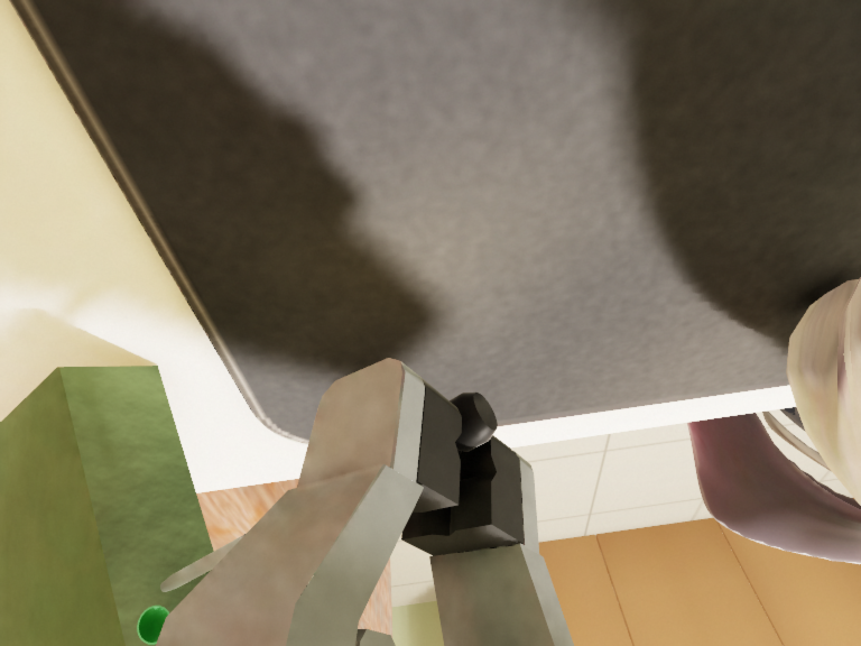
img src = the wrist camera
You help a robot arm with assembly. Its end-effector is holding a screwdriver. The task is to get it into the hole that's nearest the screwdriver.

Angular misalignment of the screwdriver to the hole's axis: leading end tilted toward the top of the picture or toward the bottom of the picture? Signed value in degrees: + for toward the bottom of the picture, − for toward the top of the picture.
0

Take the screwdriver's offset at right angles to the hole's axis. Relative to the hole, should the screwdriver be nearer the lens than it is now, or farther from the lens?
Nearer

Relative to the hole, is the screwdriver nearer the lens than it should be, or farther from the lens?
Farther

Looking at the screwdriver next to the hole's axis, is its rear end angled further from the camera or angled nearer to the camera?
further

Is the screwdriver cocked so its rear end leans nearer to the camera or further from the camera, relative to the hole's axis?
further

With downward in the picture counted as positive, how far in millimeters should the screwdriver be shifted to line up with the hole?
+6.2 mm

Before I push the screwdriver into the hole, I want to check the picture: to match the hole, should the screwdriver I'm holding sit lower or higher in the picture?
lower

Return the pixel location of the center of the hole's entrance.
(154, 624)

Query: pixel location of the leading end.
(160, 588)

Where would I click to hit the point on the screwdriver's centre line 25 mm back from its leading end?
(233, 548)

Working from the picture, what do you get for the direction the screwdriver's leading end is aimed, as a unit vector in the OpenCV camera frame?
[-0.79, 0.51, 0.34]

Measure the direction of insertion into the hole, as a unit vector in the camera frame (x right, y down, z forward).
[-0.77, 0.51, 0.37]

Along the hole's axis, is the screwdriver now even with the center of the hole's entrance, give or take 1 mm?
no

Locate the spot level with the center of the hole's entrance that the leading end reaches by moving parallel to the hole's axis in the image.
(152, 593)

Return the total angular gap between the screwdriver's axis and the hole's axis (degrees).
2
